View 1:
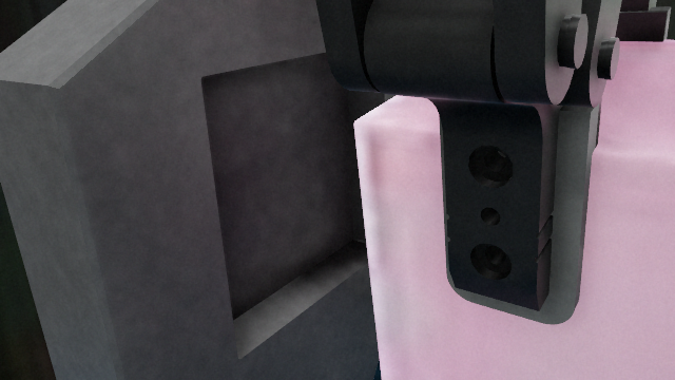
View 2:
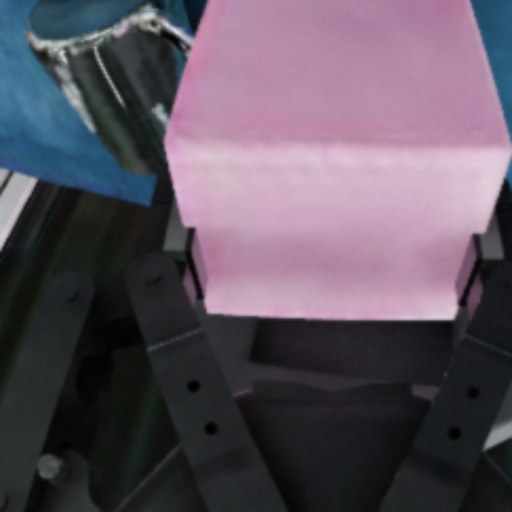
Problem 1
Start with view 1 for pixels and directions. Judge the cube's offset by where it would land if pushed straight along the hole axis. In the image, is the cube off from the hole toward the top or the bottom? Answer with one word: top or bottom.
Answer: top
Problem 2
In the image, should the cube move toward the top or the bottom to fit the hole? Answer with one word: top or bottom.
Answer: bottom
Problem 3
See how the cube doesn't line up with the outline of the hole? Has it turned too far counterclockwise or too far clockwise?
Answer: counterclockwise
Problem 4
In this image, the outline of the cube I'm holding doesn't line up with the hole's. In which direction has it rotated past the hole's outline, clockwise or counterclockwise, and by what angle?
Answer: Counterclockwise, 7°.
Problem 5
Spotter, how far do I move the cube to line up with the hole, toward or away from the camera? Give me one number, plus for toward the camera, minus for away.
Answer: +12 mm
